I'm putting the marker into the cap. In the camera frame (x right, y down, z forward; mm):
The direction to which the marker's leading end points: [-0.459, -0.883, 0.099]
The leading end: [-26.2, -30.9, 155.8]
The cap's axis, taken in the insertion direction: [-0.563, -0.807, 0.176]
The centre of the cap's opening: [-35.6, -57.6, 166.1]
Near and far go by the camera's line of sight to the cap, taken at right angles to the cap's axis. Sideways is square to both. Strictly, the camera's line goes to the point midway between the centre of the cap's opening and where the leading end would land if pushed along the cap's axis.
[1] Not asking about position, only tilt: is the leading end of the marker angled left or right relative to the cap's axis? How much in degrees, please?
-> Right, 7.4°

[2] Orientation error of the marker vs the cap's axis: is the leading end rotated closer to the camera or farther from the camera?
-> Closer

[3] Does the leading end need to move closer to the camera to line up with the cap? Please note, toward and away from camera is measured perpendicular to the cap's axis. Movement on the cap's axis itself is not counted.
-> No

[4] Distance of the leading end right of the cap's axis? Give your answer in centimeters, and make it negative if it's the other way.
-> -0.75
